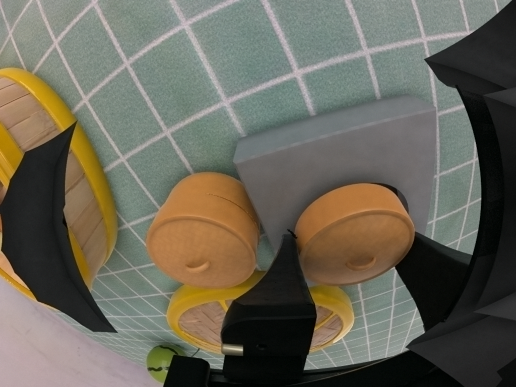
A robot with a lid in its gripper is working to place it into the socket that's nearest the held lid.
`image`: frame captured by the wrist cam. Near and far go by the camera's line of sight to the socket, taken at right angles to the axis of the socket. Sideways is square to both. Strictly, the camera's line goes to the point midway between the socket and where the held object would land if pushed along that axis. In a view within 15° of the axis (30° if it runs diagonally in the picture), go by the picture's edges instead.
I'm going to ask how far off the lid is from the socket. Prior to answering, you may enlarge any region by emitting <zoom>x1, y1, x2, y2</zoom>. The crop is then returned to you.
<zoom>240, 100, 500, 360</zoom>
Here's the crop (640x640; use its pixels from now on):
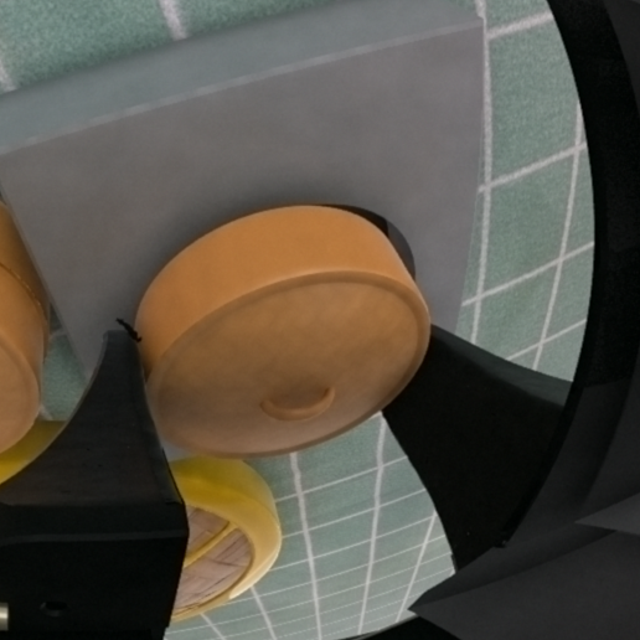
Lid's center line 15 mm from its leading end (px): [289, 373]
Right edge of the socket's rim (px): [414, 262]
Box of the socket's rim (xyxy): [167, 204, 415, 402]
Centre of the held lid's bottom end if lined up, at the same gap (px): [304, 333]
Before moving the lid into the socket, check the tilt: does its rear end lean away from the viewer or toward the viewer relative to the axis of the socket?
Away
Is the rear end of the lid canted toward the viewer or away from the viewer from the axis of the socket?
Away
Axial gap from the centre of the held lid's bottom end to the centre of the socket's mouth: 5.1 mm
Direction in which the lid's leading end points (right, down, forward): [0.02, -0.62, 0.78]
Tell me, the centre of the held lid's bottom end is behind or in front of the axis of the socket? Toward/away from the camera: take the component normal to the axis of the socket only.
In front
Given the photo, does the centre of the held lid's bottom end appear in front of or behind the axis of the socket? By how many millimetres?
8.7 mm in front
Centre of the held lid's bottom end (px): [272, 319]
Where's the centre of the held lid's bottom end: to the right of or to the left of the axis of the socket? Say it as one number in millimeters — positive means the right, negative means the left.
-5.5
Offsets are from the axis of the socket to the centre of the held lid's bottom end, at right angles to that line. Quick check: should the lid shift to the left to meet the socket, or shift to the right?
It should shift to the right.
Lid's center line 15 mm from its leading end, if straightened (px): [290, 369]
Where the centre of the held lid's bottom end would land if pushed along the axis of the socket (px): [266, 303]
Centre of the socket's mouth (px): [297, 317]
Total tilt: 4°
